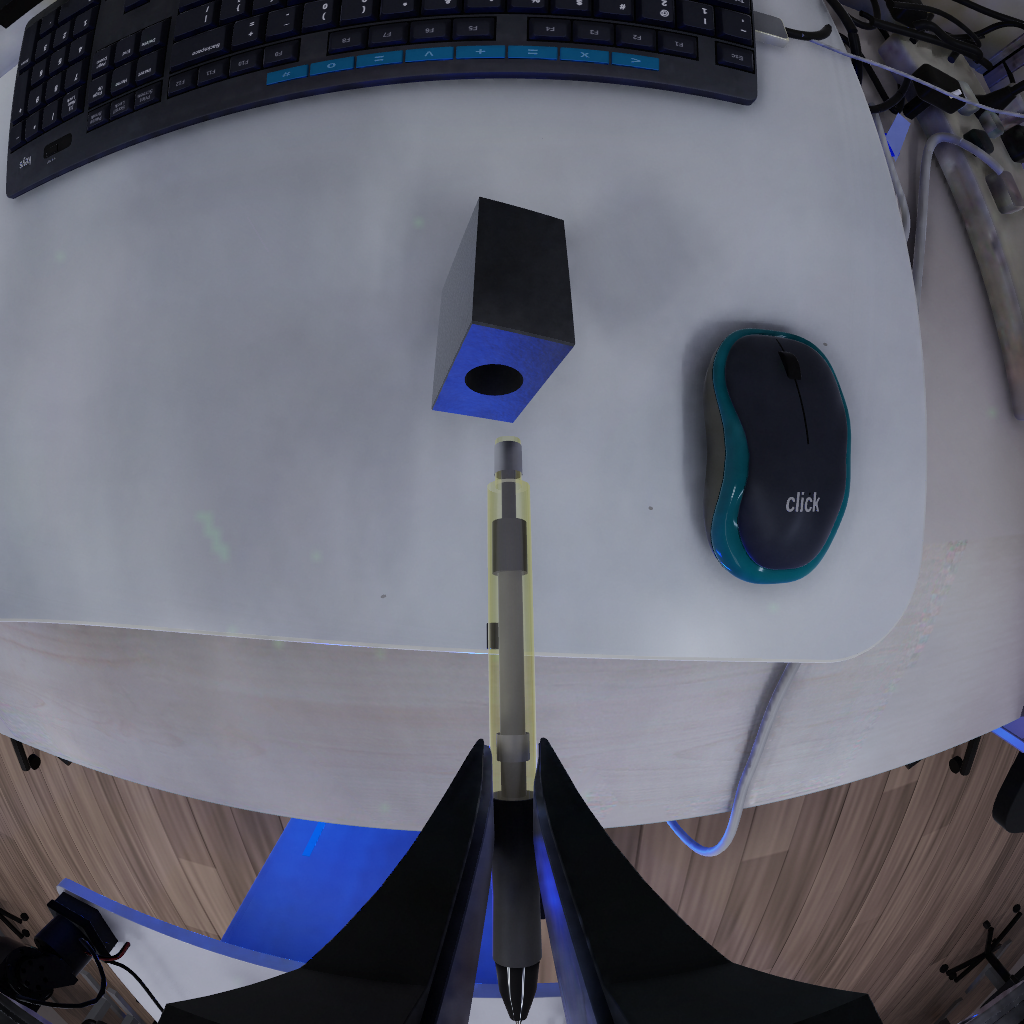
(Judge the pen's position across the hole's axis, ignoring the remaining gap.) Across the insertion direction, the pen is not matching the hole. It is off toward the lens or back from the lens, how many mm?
Back from the lens, 6.5 mm.

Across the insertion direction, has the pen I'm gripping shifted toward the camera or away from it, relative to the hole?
It has shifted away from the camera.

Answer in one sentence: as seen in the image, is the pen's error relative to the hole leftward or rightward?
Its error is rightward.

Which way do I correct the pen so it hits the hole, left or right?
left
